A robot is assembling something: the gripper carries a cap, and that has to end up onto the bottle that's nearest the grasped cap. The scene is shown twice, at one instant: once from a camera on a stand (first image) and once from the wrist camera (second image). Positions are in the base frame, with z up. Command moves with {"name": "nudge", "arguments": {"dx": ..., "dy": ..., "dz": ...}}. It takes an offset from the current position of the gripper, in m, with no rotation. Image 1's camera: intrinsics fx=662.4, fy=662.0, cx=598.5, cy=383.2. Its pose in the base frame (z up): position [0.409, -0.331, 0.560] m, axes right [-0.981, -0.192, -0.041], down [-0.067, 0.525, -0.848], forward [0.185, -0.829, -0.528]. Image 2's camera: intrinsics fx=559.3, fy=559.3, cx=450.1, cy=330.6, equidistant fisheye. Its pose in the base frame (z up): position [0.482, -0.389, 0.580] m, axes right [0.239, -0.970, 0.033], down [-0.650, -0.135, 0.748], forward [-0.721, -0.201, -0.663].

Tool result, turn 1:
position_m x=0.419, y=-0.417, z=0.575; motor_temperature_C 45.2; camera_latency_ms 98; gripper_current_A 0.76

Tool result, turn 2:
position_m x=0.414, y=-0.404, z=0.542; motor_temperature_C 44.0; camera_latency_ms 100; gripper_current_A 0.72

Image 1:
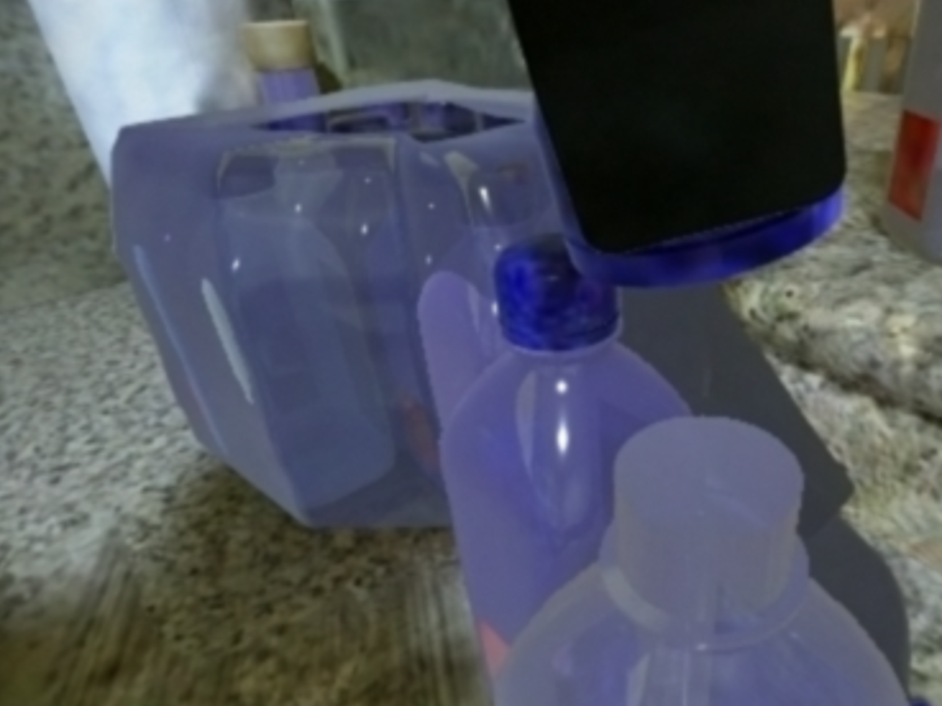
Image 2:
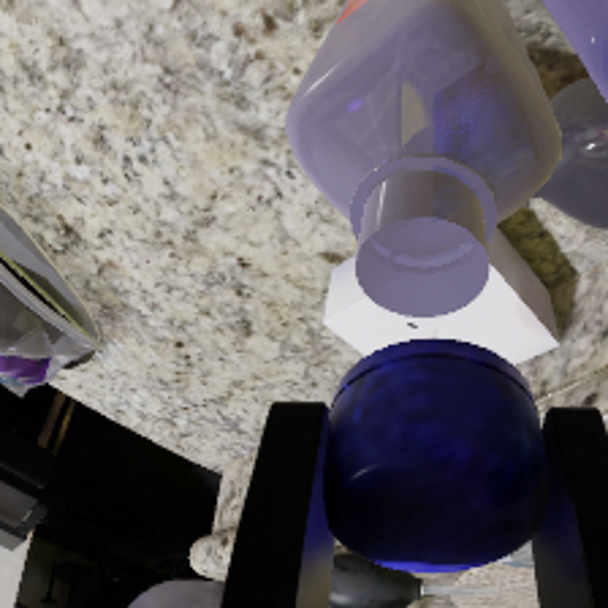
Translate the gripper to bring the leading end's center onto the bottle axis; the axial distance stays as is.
{"name": "nudge", "arguments": {"dx": -0.002, "dy": 0.001, "dz": 0.000}}
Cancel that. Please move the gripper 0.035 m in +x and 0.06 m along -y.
{"name": "nudge", "arguments": {"dx": 0.035, "dy": -0.060, "dz": 0.000}}
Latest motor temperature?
44.0 C
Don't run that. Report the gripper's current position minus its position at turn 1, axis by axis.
x=-0.005, y=0.013, z=-0.033
